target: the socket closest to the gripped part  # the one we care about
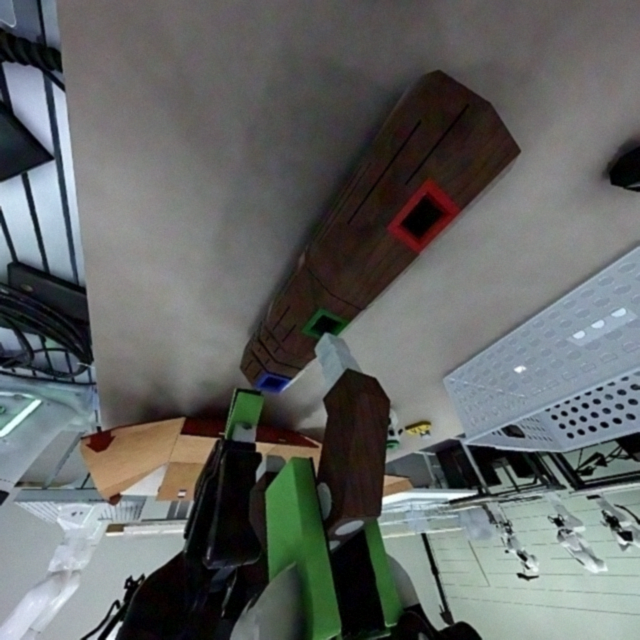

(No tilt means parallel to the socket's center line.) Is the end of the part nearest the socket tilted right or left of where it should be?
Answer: left
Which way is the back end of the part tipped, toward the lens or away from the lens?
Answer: Toward the lens
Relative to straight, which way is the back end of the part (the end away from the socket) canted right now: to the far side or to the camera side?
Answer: Camera side
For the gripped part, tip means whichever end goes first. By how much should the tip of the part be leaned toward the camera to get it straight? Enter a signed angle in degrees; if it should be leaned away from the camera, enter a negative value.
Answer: 12°
